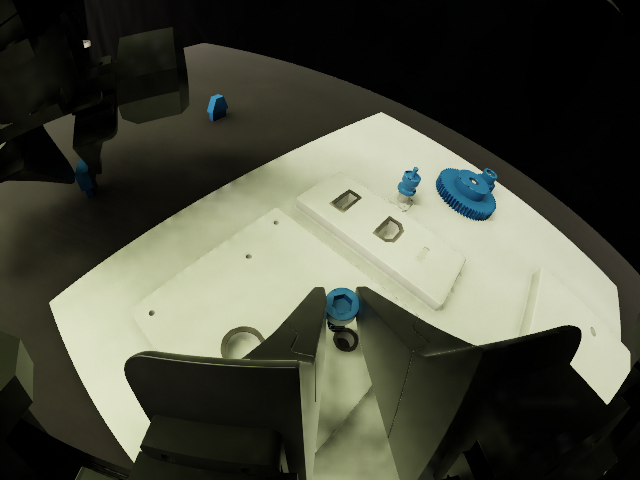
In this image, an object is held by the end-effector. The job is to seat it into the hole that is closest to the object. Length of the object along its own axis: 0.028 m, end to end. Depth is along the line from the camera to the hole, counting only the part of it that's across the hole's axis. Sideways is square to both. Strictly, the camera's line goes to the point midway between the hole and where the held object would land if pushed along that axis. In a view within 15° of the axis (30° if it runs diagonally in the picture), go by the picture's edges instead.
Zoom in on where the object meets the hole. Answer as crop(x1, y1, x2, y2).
crop(280, 270, 380, 370)
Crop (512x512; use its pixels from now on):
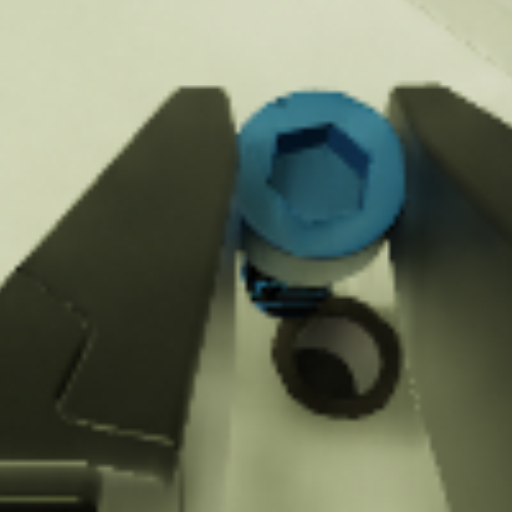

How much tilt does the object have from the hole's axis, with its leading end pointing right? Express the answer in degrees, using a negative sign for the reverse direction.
2

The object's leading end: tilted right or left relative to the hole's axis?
right

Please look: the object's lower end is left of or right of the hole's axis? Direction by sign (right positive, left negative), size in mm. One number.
-8.0

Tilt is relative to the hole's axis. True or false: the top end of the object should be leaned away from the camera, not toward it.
True

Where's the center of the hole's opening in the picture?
(337, 356)

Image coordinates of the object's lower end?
(287, 274)

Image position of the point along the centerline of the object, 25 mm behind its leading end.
(315, 185)

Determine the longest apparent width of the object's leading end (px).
95 px

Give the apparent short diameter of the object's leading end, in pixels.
89 px

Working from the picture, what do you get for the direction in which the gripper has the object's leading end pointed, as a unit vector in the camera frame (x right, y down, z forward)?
[-0.03, 0.53, 0.85]

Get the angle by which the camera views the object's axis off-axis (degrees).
16 degrees

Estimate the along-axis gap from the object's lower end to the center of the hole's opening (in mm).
12.3 mm

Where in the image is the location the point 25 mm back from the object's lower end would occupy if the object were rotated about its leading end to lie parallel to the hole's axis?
(357, 145)

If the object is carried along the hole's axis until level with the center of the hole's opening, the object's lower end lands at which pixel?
(260, 322)

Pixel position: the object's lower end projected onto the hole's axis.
(370, 310)
